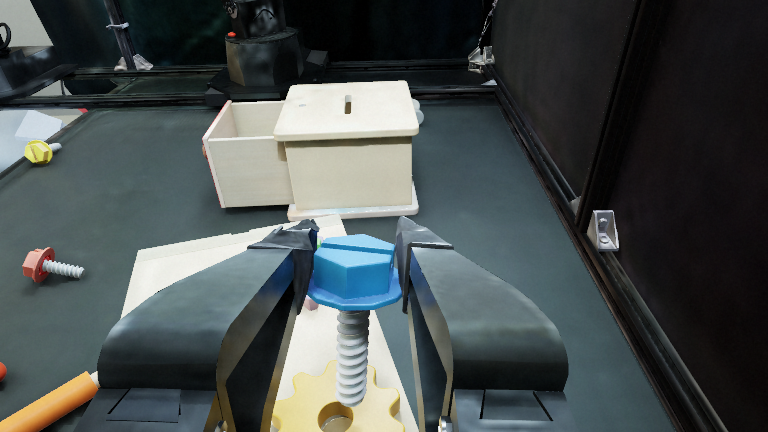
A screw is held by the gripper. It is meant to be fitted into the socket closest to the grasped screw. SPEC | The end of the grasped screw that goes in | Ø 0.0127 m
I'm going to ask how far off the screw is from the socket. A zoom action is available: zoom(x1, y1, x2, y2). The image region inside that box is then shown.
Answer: zoom(270, 252, 450, 432)
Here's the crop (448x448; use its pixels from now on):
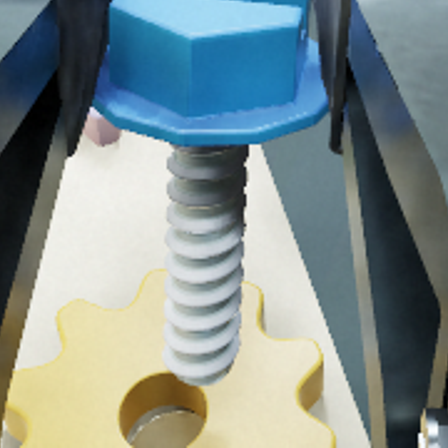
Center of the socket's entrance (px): (162, 412)
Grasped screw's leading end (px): (200, 360)
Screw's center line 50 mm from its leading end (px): (211, 54)
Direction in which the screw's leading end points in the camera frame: [-0.05, 0.94, 0.33]
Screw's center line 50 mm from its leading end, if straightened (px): (173, 117)
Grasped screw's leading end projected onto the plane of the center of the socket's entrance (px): (206, 409)
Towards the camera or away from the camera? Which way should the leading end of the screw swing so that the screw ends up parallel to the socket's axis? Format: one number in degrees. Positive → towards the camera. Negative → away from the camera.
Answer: -15
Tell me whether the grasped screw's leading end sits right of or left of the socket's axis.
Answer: Right
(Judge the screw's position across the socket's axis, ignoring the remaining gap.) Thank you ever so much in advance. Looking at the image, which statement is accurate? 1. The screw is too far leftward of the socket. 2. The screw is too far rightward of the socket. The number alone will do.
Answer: 2
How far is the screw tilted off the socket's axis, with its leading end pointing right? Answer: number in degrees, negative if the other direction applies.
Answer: -7
